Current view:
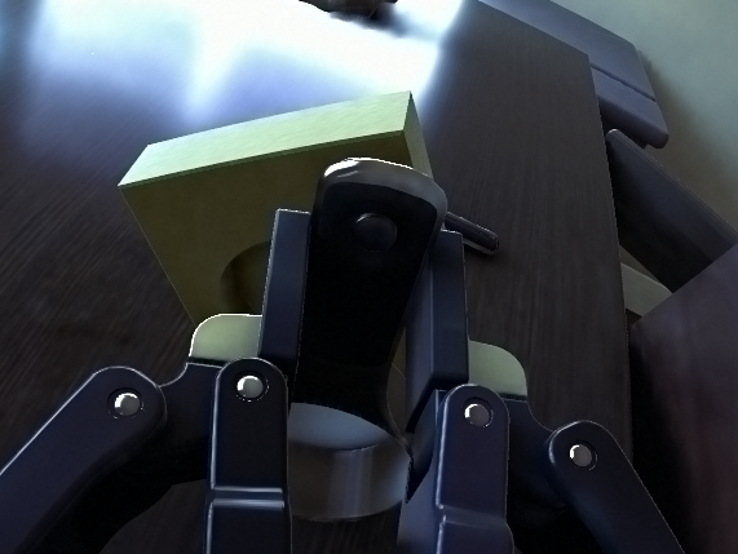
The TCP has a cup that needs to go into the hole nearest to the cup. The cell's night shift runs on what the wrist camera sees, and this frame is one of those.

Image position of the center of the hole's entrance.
(305, 311)
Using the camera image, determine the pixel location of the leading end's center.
(322, 394)
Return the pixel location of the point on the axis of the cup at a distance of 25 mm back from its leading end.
(309, 461)
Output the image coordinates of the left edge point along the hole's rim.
(218, 288)
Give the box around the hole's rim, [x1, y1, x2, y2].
[218, 238, 397, 373]
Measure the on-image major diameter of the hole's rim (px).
183 px
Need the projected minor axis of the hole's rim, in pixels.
129 px
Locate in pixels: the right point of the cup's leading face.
(410, 415)
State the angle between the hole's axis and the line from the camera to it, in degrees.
45°
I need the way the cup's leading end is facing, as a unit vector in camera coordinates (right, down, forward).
[0.17, -0.73, 0.67]
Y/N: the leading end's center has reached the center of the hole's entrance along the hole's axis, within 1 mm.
No
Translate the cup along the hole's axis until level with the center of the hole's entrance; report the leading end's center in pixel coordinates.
(341, 320)
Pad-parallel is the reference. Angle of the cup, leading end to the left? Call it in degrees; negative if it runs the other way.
-6
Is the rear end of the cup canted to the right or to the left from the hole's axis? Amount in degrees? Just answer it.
Right, 2°
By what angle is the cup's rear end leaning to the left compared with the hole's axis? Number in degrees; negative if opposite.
-2
